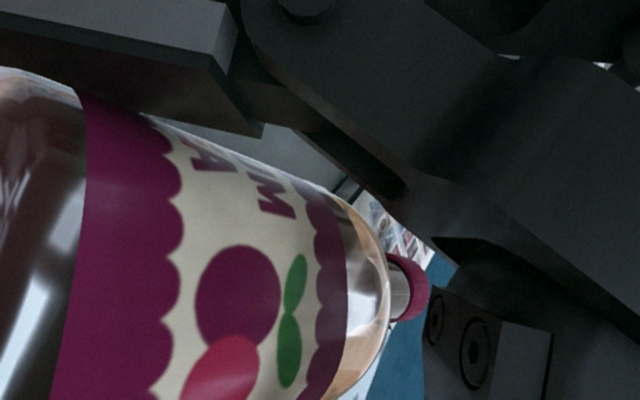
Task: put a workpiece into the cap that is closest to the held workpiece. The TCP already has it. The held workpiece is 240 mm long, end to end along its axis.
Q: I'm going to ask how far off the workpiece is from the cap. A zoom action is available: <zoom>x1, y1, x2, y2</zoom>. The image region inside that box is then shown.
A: <zoom>230, 130, 500, 400</zoom>
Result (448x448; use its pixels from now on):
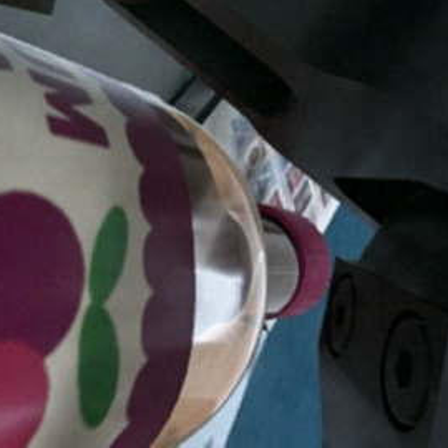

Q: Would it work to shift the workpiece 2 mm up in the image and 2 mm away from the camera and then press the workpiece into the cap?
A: No. Tilt the workpiece's tail end 2.4 degrees away from the camera, pivoting on its leading end. Then make that move, and push it straight in.

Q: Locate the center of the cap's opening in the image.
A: (251, 259)

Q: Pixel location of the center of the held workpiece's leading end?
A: (251, 266)

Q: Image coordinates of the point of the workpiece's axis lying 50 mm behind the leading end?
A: (135, 267)

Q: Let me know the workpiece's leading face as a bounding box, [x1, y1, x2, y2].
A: [209, 217, 298, 318]

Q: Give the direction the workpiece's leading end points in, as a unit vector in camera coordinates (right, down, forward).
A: [0.59, 0.21, 0.78]

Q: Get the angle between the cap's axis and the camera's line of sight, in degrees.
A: 28.3 degrees

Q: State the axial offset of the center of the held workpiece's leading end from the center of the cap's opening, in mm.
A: 4 mm

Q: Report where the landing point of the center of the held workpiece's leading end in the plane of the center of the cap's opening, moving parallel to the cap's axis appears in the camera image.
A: (259, 266)

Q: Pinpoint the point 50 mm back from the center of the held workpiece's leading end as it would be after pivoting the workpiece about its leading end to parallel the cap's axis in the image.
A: (126, 267)

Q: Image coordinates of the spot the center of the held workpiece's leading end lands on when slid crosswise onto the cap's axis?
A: (243, 259)

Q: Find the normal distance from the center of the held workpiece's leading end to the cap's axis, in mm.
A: 3 mm

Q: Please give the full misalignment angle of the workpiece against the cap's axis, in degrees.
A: 2.4 degrees
